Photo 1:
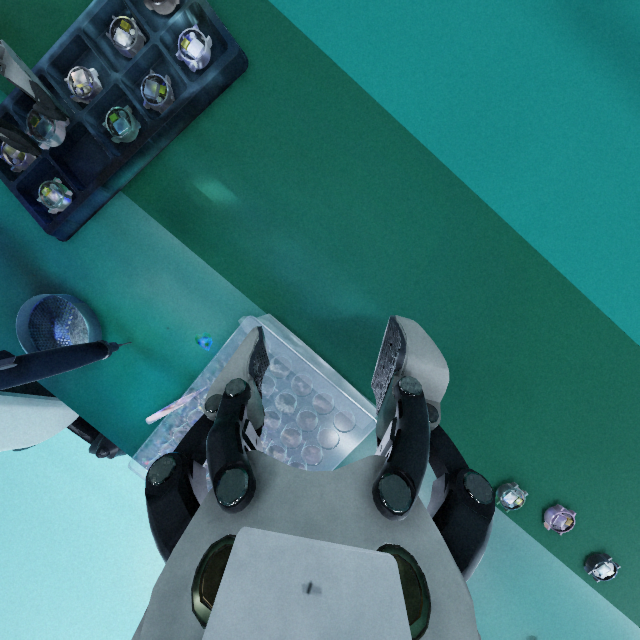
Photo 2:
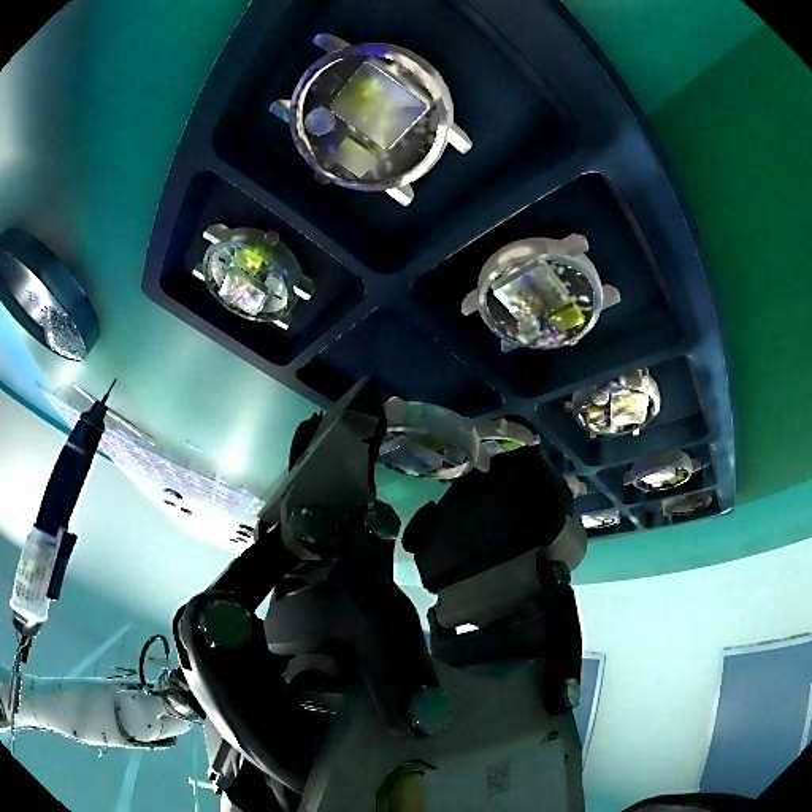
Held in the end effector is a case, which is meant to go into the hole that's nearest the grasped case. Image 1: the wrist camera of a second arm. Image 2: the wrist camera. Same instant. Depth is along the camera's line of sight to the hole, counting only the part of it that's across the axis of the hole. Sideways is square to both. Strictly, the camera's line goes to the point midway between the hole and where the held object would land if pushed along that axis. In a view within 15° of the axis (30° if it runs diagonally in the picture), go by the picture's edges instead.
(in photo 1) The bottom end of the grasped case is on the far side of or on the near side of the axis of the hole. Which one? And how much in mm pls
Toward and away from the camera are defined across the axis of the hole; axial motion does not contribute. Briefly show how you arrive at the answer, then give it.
Photo 1: leading end at [52, 131], hole at [80, 156]
Photo 2: leading end at [423, 430], hole at [395, 389]
Let g be the gap along the axis, d the offset away from photo 1's camera, and s the offset downward in photo 1
s ≈ -10.3 mm
In photo 1 it looks 24.4 mm out along the axis: 0.8 g + 0.6 d + 0.01 s = 24.4
In photo 2 it looks 10.7 mm out along the axis: 0.83 g - 0.55 d - 0.1 s = 10.7
Solving: g = 20.6 mm, d = 13.4 mm
Answer: Far side, 13.4 mm
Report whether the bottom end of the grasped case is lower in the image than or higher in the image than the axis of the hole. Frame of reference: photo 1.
Higher
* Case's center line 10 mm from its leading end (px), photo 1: [40, 124]
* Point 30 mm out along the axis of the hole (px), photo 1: [48, 139]
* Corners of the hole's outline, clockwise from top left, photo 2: [291, 375], [387, 300], [510, 405], [400, 441]
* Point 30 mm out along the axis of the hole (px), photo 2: [376, 459]
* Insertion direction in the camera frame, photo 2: [0.20, -0.83, 0.53]
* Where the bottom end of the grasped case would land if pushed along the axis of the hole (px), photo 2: [433, 380]
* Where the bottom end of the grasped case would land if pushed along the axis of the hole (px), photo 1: [73, 143]
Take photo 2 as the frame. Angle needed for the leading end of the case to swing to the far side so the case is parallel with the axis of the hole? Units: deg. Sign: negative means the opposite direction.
0
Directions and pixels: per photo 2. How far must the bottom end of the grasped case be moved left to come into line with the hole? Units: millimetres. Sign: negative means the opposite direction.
+13.1
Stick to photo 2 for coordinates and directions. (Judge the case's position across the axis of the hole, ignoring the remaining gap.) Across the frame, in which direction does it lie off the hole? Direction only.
right
